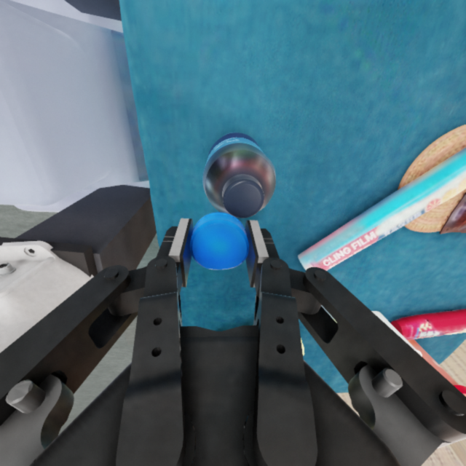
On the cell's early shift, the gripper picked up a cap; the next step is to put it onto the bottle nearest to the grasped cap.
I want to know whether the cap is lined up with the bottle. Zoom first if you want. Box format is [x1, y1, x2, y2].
[160, 150, 320, 310]
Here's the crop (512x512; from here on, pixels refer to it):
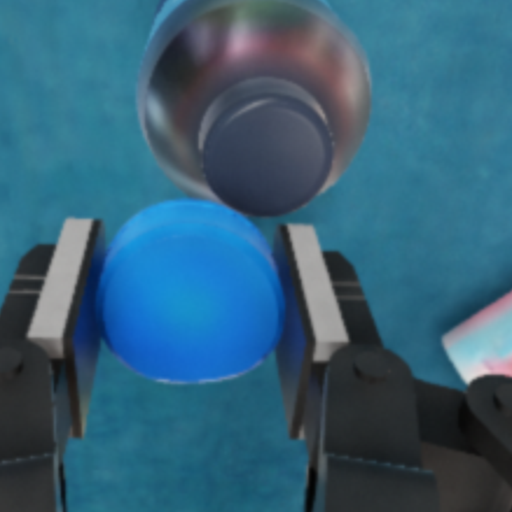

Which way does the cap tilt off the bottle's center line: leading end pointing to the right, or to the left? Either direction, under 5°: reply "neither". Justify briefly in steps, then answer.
Leading end at [190, 281]
10 mm back along its center line: [189, 303]
If it were straight, that would be at [189, 310]
The difference has a component of 1.5 px to the right
At about 5.45 px/mm, that's 1.5 / 5.45 = 0.3 mm
Its rear end leans asin(0.3 / 10) = 2° that way, so its leading end points to the left
=> neither

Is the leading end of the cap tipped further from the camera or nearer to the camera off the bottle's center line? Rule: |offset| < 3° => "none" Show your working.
Leading end at [190, 281]
10 mm back along its center line: [189, 303]
If it were straight, that would be at [189, 310]
The difference has a component of 6.3 px nearer to the camera
At about 4.53 px/mm, that's 6.3 / 4.53 = 1.4 mm
Its rear end leans asin(1.4 / 10) = 8° that way, so its leading end points further from the camera
=> further

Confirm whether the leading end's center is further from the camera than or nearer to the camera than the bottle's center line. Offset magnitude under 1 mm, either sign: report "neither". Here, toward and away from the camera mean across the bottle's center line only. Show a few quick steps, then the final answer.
Leading end at [190, 281], bottle at [269, 161]
Gap along the axis ≈ 17.5 mm
Pushed straight on, it lands at [191, 240]
Its miss has a component of 71.8 px further from the camera
Scale that way ≈ 4.25 px/mm
Offset = 71.8 / 4.25 = 16.9 mm
=> further
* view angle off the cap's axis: 24°
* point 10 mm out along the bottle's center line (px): [273, 180]
